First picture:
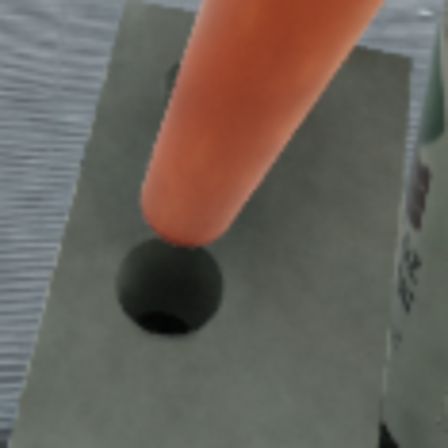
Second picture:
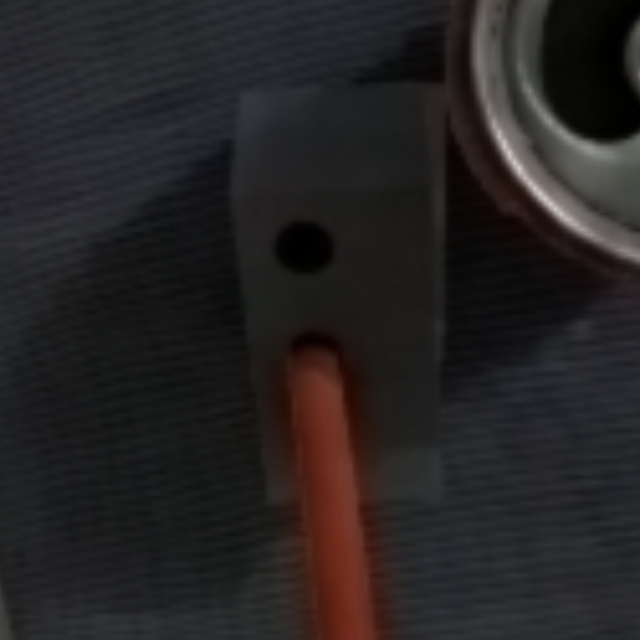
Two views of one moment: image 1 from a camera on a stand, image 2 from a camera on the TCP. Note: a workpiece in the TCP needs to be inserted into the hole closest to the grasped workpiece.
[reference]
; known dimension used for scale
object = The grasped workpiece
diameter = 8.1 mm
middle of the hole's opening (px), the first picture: [170, 284]
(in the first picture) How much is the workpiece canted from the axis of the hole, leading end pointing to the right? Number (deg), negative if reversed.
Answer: -5
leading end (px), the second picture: [312, 360]
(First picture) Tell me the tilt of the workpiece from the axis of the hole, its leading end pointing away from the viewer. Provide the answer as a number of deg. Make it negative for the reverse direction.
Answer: 10
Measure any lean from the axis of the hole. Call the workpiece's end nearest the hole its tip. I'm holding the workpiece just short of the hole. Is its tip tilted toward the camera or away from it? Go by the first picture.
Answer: Away from the camera.
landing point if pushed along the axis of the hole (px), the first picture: [179, 242]
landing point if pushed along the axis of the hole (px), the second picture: [312, 334]
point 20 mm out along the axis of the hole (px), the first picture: [190, 178]
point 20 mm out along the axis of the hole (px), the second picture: [312, 425]
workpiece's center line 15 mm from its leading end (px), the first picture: [217, 140]
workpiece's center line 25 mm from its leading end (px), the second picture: [326, 471]
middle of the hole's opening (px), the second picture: [314, 356]
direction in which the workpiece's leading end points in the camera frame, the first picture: [-0.10, 0.21, 0.97]
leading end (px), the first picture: [186, 203]
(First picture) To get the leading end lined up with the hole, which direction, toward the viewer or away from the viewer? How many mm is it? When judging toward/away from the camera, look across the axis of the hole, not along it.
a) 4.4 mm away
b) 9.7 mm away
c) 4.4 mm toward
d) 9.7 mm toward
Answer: c
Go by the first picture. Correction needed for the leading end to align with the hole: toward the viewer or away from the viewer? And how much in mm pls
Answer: 4.4 mm toward
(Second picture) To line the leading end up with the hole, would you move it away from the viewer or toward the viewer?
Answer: away
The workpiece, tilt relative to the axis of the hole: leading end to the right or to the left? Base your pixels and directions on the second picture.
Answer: left
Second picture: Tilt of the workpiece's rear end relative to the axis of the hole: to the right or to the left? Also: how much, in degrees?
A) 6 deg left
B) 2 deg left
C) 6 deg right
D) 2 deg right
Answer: C
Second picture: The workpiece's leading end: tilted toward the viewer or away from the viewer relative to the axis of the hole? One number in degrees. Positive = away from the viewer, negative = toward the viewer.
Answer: -9
